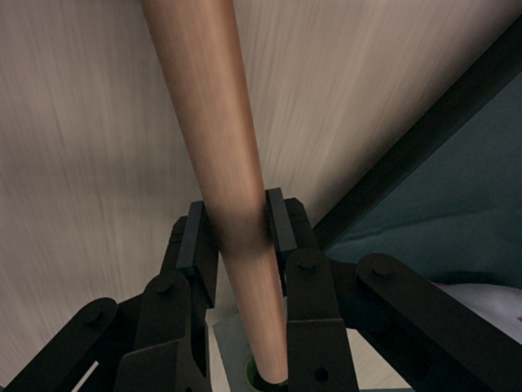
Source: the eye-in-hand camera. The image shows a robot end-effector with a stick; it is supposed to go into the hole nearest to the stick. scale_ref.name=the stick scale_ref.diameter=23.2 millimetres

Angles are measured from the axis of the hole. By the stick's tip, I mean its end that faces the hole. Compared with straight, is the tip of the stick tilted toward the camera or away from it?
The tip is tilted 3° toward the camera.

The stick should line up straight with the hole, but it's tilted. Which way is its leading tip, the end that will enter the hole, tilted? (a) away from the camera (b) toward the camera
b

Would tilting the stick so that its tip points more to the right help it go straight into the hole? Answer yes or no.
yes

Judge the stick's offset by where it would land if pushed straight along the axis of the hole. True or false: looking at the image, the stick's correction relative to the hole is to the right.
False

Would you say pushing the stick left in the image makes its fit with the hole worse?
No

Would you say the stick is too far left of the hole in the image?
No
